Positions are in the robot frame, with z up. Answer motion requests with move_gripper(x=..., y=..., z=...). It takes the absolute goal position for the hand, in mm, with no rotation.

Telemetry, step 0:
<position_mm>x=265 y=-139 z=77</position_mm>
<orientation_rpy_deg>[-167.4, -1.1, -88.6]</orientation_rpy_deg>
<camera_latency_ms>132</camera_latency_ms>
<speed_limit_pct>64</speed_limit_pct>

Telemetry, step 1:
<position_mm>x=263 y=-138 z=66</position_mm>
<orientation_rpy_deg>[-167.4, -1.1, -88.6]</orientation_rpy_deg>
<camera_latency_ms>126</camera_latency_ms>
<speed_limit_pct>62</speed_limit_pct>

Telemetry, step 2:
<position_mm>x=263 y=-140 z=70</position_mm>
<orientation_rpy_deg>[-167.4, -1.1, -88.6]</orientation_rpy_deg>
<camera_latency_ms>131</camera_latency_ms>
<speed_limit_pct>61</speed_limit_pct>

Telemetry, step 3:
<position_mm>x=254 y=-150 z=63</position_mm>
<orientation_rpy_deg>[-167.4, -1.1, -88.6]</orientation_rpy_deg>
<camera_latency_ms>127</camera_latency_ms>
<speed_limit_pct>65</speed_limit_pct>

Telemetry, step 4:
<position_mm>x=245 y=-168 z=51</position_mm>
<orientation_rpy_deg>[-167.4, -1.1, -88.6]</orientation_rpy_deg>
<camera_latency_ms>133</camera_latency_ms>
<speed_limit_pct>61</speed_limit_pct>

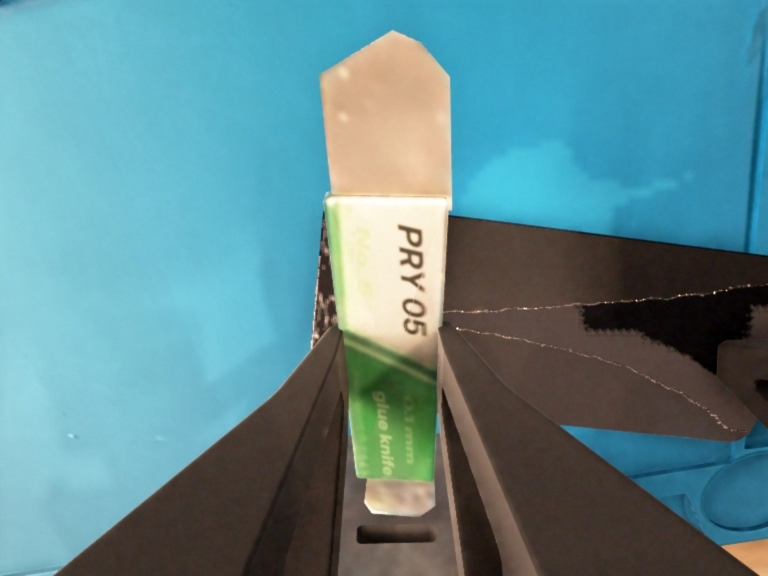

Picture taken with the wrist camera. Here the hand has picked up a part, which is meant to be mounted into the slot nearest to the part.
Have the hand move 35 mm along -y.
move_gripper(x=245, y=-203, z=51)
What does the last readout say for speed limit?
61%
